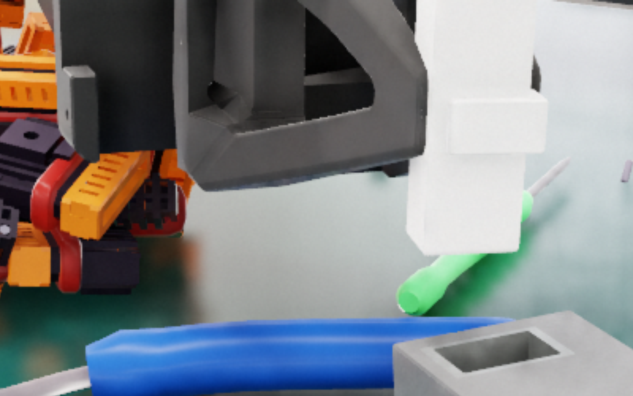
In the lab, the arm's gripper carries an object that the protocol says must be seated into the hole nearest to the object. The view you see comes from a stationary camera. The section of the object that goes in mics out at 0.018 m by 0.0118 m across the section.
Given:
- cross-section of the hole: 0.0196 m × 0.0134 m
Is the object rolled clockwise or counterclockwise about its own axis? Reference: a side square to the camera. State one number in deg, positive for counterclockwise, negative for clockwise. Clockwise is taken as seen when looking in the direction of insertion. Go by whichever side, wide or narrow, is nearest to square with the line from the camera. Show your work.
Across its leading end, its midline runs from (414, 246) to (509, 242)
Square to the camera, that would run from (412, 241) to (511, 247)
So it's rolled about 18° counterclockwise
=> 18

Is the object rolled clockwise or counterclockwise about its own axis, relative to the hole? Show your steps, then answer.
Across its leading end, its midline runs from (414, 246) to (509, 242)
Matched to the hole, that would run from (416, 248) to (506, 240)
So it's rolled about 9° clockwise
=> clockwise

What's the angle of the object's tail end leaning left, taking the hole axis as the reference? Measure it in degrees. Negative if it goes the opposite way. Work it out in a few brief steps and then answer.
Leading end at (462, 244)
30 mm back along its center line: (471, 82)
If it were straight, that would be at (457, 81)
The difference has a component of 14.3 px right
At about 5.71 px/mm, that's 14.3 / 5.71 = 2.5 mm
Its tail end leans asin(2.5 / 30) = 5° that way, so its leading end points left
=> -5

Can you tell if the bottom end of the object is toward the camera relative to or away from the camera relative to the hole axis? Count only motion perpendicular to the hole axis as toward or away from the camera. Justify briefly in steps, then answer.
Leading end at (462, 244), hole at (497, 351)
Gap along the axis ≈ 18.1 mm
Pushed straight in, it lands at (464, 337)
Its miss has a component of 14.4 px away from the camera
Scale that way ≈ 1.96 px/mm
Offset = 14.4 / 1.96 = 7.3 mm
=> away

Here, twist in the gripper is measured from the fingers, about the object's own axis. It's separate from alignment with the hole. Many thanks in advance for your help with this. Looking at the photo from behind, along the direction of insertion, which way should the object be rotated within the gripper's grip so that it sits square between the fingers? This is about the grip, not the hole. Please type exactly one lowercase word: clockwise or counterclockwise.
counterclockwise

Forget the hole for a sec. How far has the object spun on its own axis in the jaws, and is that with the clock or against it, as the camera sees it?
8 degrees with the clock

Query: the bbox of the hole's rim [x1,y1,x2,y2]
[432, 330, 562, 373]

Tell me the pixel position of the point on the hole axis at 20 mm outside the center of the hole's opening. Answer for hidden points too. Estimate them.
(494, 246)

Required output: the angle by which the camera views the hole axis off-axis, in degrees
69°

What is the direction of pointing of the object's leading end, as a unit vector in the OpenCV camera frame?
[-0.08, 0.92, 0.40]
